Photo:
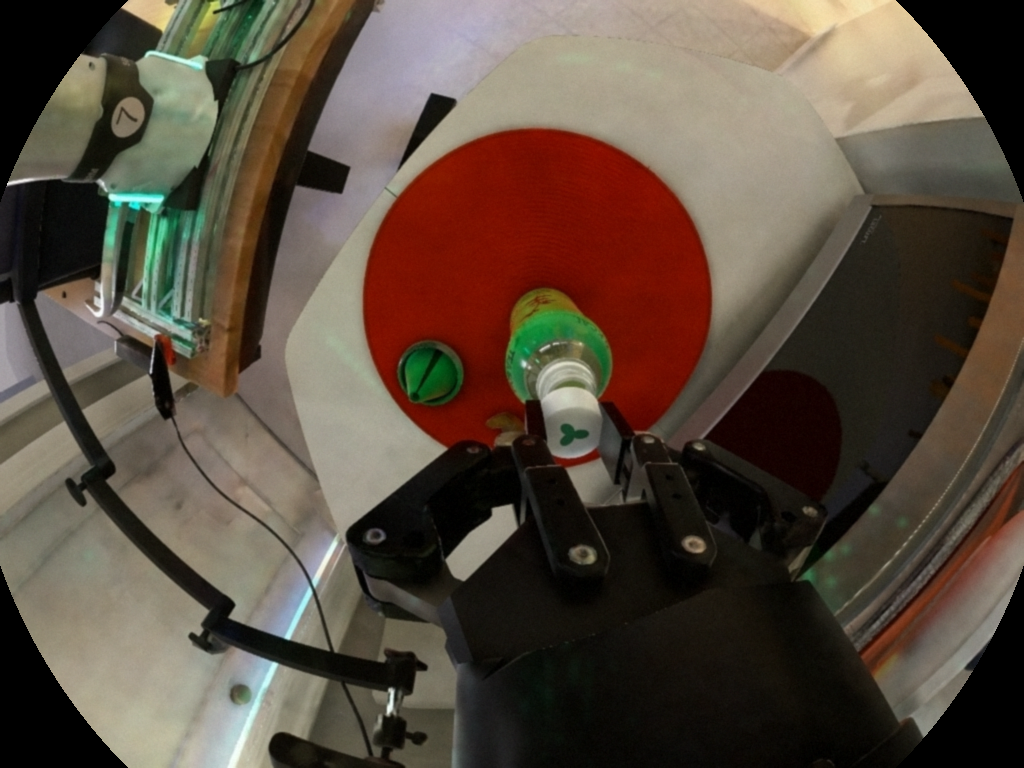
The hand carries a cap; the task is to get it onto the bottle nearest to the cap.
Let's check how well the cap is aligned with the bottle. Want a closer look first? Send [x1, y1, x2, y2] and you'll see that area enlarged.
[490, 360, 620, 490]
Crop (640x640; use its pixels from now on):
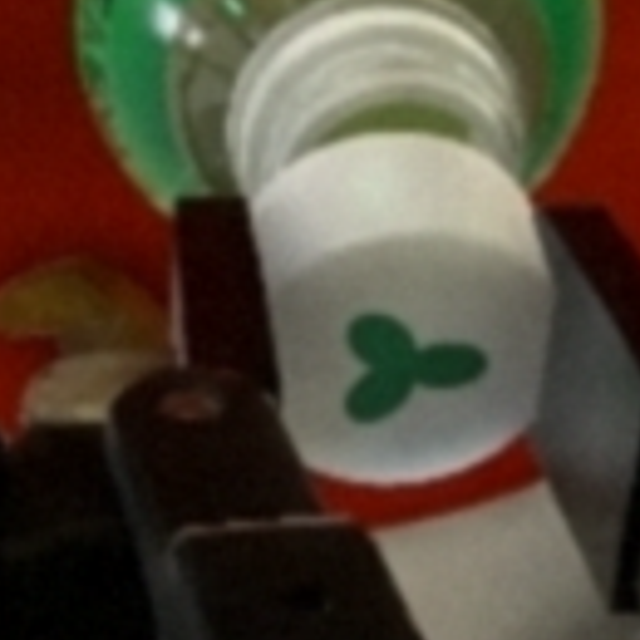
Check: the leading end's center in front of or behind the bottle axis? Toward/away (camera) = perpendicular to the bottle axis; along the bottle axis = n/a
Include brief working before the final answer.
Leading end at (382, 260), bottle at (399, 201)
Gap along the axis ≈ 7.8 mm
Pushed straight on, it lands at (373, 227)
Its miss has a component of 17.0 px away from the viewer
Scale that way ≈ 9.01 px/mm
Offset = 17.0 / 9.01 = 1.9 mm
=> Behind
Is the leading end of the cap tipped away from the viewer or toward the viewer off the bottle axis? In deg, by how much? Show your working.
Leading end at (382, 260)
10 mm back along its center line: (396, 324)
If it were straight, that would be at (395, 307)
The difference has a component of 17.5 px away from the viewer
At about 9.54 px/mm, that's 17.5 / 9.54 = 1.8 mm
Its rear end leans asin(1.8 / 10) = 10° that way, so its leading end points toward the viewer
=> Toward, 10°
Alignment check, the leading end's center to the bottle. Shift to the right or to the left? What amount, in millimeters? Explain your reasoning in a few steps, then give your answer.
Leading end at (382, 260), bottle at (399, 201)
Gap along the axis ≈ 7.8 mm
Pushed straight on, it lands at (373, 227)
Its miss has a component of 32.0 px to the left
Scale that way ≈ 9.94 px/mm
Offset = 32.0 / 9.94 = 3.2 mm
=> Right, 3.2 mm
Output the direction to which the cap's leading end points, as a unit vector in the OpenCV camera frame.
[-0.01, -0.53, 0.85]
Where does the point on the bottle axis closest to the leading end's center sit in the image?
(409, 233)
